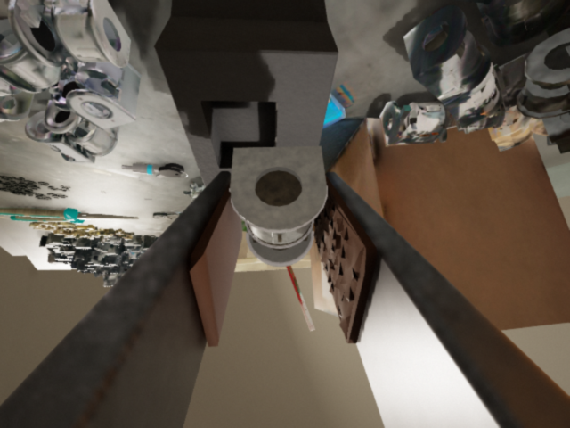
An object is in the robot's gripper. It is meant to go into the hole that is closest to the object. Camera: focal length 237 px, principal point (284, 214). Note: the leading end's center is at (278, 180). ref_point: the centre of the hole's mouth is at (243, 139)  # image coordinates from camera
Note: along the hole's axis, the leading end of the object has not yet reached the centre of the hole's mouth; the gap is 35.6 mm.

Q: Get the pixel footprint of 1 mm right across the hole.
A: 2.0

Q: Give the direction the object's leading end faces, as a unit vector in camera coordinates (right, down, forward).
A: [-0.03, -0.88, 0.47]

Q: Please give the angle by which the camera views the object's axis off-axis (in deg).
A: 54°

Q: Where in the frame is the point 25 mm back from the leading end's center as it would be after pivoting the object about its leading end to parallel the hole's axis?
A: (281, 238)

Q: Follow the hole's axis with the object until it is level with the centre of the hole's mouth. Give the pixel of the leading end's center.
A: (276, 123)

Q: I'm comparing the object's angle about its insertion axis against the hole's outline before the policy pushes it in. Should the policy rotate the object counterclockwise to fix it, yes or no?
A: No.

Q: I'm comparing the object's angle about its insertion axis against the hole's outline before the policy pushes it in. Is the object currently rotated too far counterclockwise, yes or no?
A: Yes.

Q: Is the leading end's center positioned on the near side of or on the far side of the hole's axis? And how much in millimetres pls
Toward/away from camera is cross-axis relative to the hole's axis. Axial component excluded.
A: Near side, 10.3 mm

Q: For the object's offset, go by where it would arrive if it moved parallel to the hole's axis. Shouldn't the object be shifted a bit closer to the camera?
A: No

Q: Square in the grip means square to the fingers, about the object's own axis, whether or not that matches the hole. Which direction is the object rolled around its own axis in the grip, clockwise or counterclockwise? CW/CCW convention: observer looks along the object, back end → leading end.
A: Counterclockwise

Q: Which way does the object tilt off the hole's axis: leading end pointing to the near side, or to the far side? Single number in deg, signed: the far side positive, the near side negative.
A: -5

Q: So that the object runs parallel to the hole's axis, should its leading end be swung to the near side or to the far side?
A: Far side
